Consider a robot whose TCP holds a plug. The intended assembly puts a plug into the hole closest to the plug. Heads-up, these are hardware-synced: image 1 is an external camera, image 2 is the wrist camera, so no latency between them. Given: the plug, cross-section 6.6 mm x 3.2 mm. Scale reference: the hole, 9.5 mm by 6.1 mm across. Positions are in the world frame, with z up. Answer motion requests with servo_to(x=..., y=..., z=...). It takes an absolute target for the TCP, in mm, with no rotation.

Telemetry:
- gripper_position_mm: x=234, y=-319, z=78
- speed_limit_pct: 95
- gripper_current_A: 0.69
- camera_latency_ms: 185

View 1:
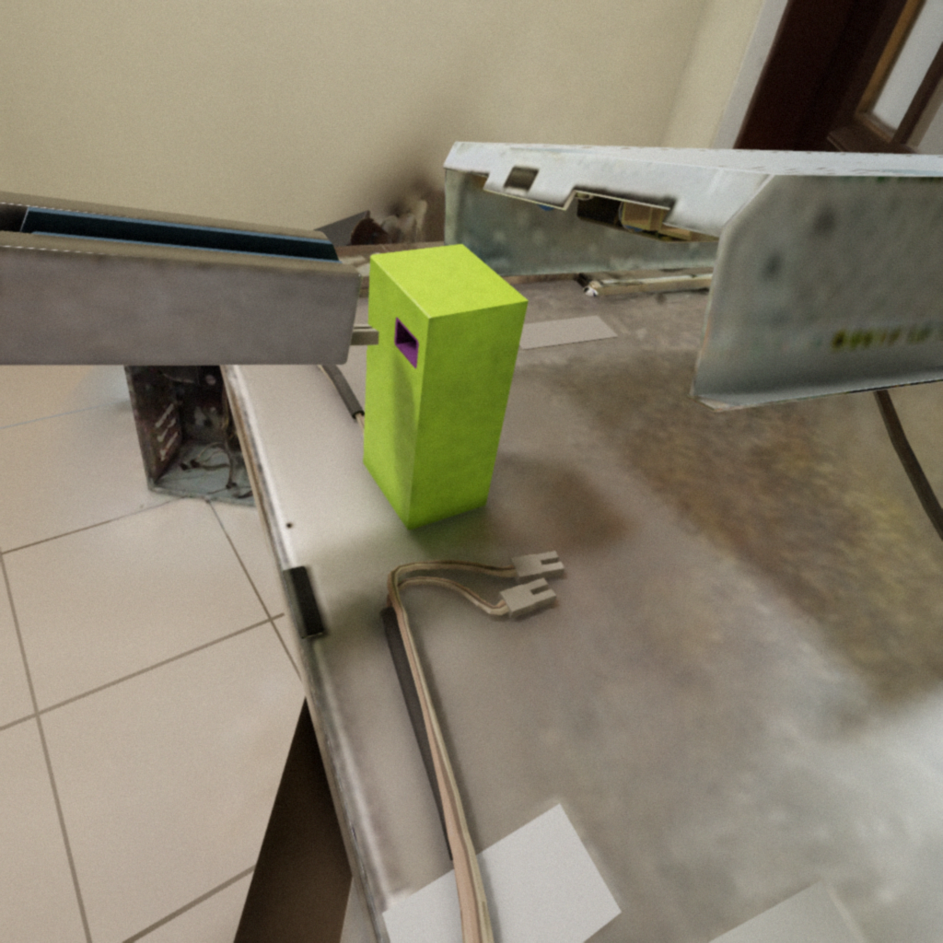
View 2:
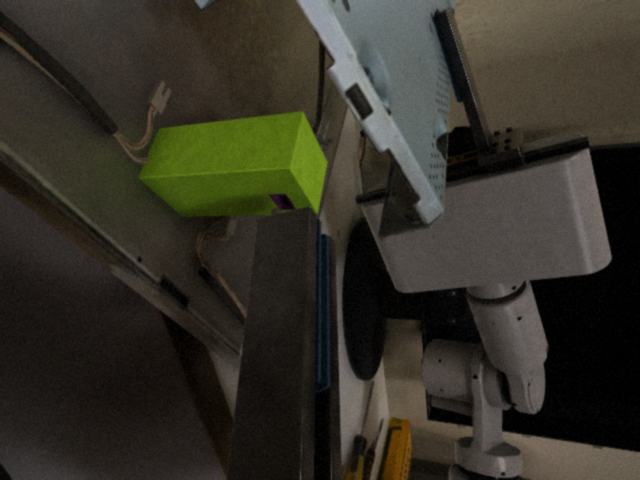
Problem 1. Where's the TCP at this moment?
x=234, y=-319, z=78
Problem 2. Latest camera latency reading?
185 ms
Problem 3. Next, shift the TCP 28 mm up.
servo_to(x=234, y=-319, z=106)
